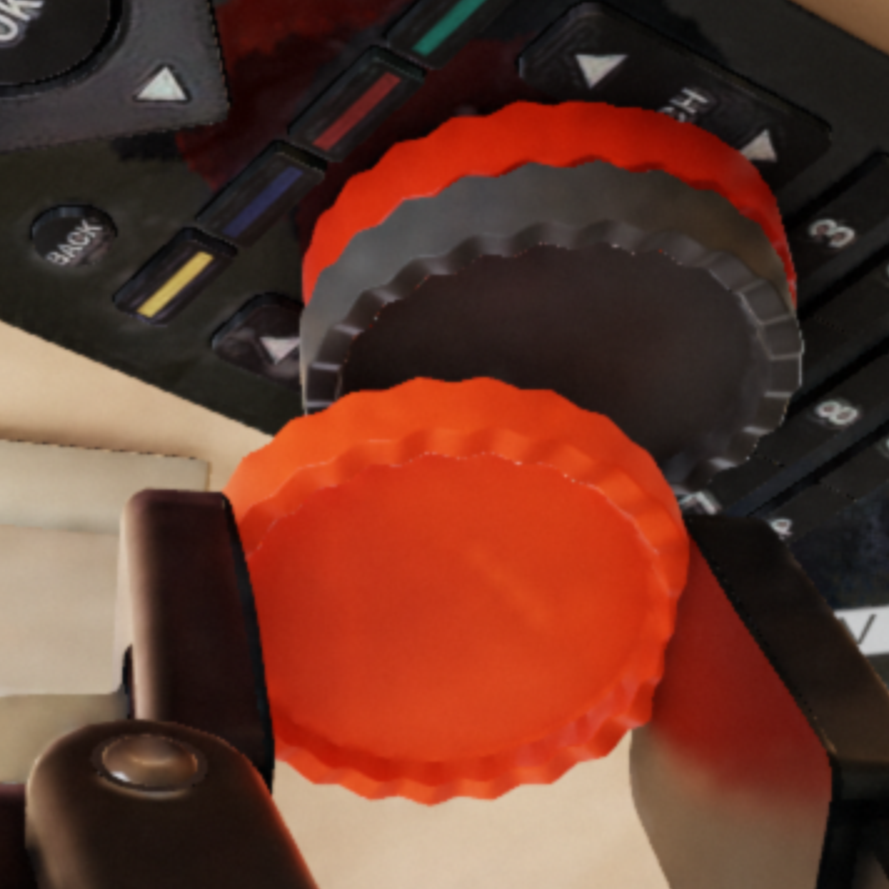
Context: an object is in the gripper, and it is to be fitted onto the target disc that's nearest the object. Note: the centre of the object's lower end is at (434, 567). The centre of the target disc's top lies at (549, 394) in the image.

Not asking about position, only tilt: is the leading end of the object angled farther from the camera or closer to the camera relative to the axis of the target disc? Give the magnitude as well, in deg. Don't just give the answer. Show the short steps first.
If it were straight, the object would be seen about 55° from end-on
It's seen about 42° from end-on
Its tail end leans 55 - 42 = 13° closer to the camera, so its leading end points farther from the camera
Final answer: farther, 13 deg

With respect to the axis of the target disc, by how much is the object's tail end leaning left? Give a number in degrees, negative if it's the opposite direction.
-3

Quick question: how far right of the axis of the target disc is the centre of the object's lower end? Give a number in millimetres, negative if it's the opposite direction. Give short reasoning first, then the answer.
Leading end at (434, 567), target disc at (549, 394)
Gap along the axis ≈ 8.7 mm
Pushed straight on, it lands at (422, 466)
Its miss has a component of 135.5 px left
Scale that way ≈ 14.86 px/mm
Offset = 135.5 / 14.86 = 9.1 mm
Final answer: -9.1

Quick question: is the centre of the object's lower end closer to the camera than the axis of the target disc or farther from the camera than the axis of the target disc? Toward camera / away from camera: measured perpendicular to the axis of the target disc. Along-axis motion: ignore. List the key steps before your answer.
Leading end at (434, 567), target disc at (549, 394)
Gap along the axis ≈ 8.7 mm
Pushed straight on, it lands at (422, 466)
Its miss has a component of 56.3 px farther from the camera
Scale that way ≈ 8.88 px/mm
Offset = 56.3 / 8.88 = 6.3 mm
Final answer: farther
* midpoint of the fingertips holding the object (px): (428, 629)
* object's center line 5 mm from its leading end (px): (443, 617)
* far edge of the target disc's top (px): (564, 535)
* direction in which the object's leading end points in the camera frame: [0.05, -0.58, 0.82]
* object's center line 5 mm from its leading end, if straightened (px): (441, 629)
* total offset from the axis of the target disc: 11.1 mm
